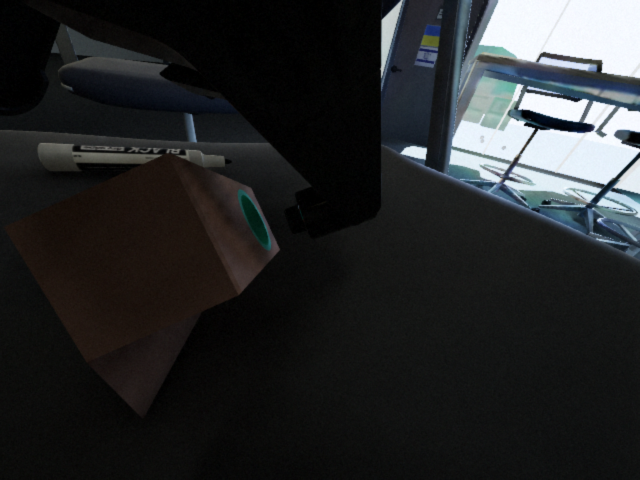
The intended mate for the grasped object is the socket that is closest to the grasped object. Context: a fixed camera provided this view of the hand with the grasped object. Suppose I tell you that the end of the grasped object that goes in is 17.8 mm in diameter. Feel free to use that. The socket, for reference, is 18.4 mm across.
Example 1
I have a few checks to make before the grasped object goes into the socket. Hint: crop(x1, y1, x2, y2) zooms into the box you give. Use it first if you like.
crop(220, 180, 360, 320)
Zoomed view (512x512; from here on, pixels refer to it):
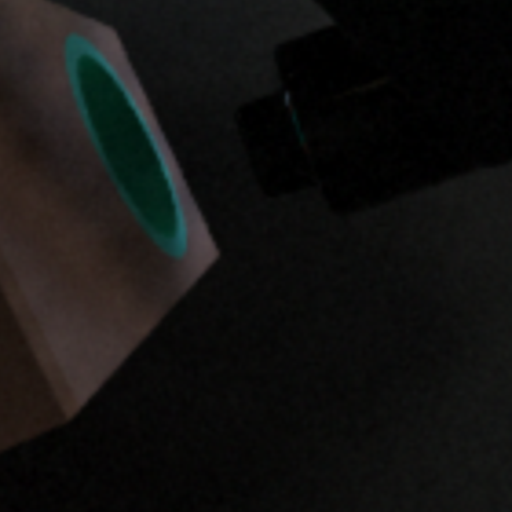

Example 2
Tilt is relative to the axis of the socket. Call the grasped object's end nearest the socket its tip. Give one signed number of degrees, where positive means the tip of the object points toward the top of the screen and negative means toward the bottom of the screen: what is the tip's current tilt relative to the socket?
4

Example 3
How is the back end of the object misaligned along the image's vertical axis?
Tilted down

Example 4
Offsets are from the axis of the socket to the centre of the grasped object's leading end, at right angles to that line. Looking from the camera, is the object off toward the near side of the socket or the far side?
Far side

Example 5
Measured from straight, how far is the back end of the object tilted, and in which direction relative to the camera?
2°, away from the camera

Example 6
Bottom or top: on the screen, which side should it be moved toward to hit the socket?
top

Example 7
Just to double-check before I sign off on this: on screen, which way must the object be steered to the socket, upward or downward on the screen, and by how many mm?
Upward, 5 mm
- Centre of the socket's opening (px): (131, 147)
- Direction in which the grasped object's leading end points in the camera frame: [-0.94, 0.34, -0.02]
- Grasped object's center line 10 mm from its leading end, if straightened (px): (346, 113)
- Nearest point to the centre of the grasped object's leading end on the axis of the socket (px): (224, 105)
